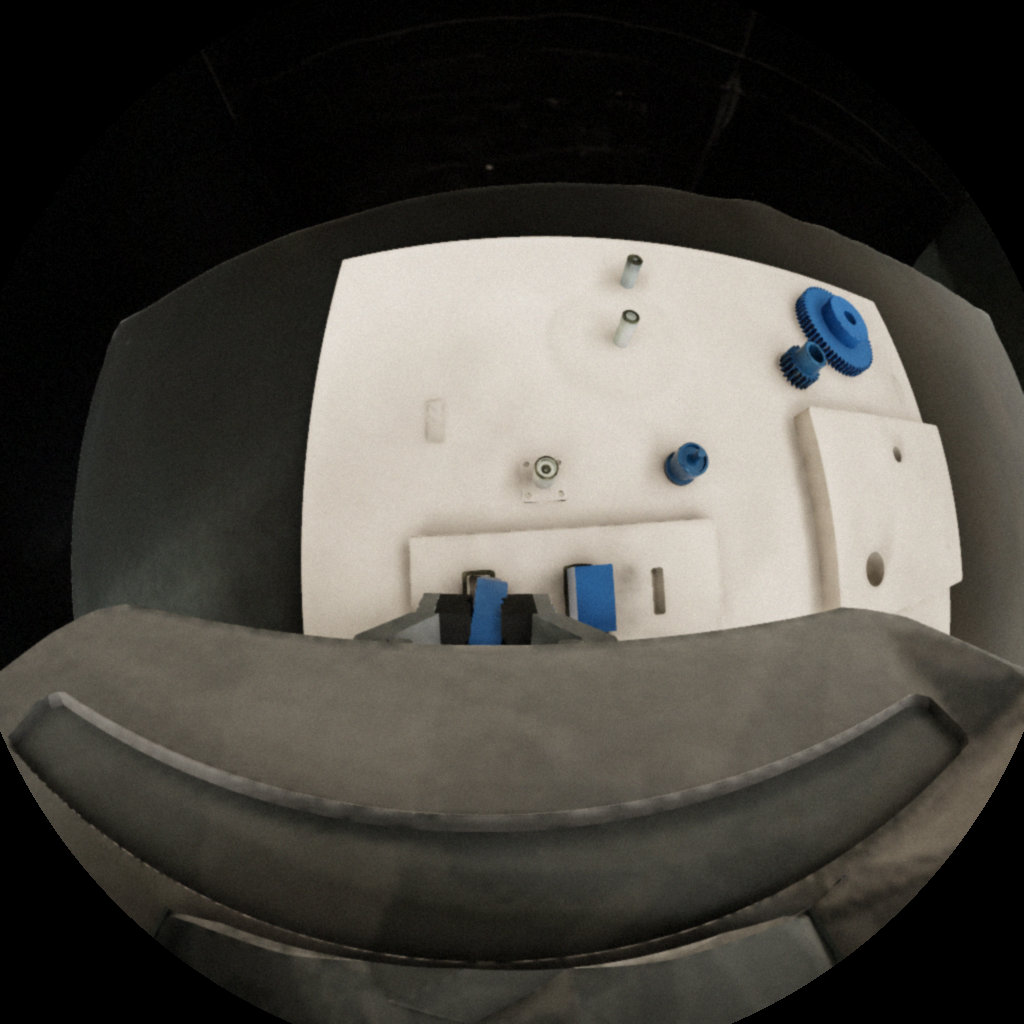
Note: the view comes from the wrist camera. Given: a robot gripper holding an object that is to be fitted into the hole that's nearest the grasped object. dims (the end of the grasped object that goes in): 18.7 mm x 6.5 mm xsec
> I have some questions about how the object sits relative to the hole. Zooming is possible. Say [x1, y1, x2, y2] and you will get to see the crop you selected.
[430, 550, 540, 660]
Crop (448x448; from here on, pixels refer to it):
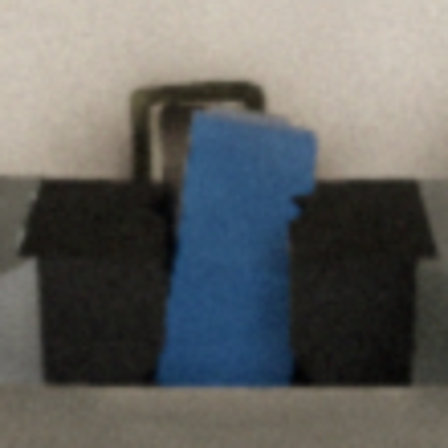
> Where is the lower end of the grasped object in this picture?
(232,217)
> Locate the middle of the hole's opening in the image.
(203,221)
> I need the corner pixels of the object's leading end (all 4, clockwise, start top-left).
(211,103), (289,116), (253,325), (176,313)
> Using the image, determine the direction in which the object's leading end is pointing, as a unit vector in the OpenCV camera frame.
[-0.06, -0.07, 1.00]
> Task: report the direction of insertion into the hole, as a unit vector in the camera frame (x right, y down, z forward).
[0.01, 0.18, 0.98]
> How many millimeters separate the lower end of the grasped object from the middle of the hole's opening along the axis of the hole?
Can't tell exactly when looking along the axis: about 0 to 11 mm. A look from the side would help.
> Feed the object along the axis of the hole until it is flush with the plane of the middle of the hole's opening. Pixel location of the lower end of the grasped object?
(235,214)
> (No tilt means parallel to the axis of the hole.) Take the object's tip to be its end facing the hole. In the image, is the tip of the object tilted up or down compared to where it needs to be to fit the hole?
up
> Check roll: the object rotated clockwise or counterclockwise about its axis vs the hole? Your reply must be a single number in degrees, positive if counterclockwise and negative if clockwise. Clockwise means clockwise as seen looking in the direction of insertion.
-13
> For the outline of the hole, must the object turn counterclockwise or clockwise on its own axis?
Counterclockwise
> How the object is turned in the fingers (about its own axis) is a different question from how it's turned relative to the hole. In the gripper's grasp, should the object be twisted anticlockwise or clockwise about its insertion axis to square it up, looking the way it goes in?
Anticlockwise
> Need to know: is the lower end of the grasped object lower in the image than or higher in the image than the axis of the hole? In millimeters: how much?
Higher, 1 mm
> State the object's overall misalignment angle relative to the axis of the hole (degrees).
15°
